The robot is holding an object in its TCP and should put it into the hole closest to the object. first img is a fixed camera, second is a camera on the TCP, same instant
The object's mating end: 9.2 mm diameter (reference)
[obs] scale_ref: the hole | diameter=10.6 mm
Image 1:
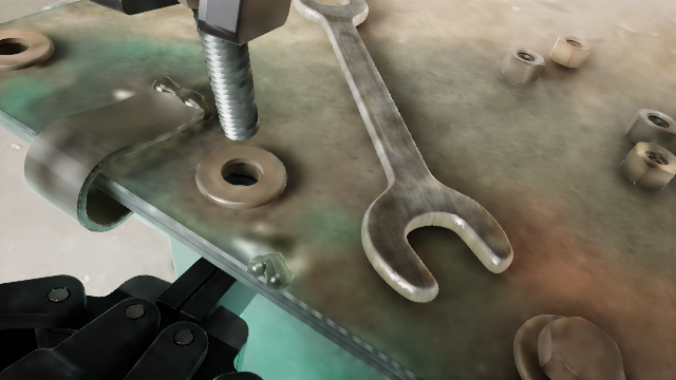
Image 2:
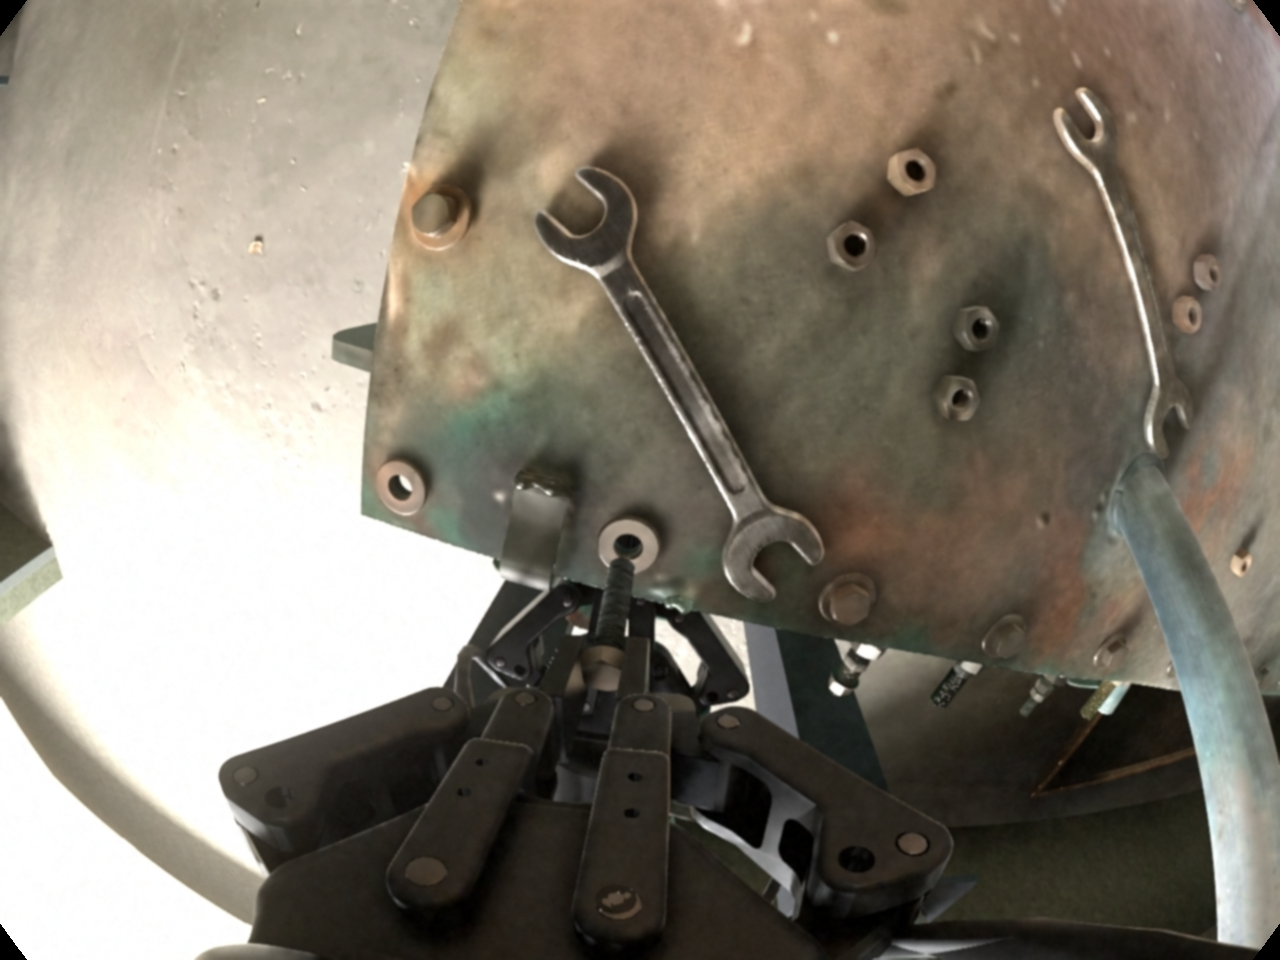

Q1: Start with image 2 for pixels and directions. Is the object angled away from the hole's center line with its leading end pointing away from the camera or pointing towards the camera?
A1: Towards

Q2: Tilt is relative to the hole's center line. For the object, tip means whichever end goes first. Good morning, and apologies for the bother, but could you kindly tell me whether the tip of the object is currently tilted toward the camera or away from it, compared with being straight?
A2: Toward
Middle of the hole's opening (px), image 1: (242, 171)
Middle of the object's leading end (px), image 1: (241, 127)
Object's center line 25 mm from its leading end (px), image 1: (225, 49)
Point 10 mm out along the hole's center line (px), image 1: (243, 142)
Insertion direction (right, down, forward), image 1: [-0.16, 0.71, 0.68]
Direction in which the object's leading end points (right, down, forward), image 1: [-0.05, 0.51, 0.86]
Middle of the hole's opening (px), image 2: (628, 547)
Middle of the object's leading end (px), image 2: (622, 565)
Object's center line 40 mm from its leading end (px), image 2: (606, 660)
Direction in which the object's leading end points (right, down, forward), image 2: [0.09, -0.58, 0.81]
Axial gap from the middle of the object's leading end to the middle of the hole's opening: 14 mm
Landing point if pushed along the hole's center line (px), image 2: (626, 547)
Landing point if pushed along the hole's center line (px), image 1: (240, 171)
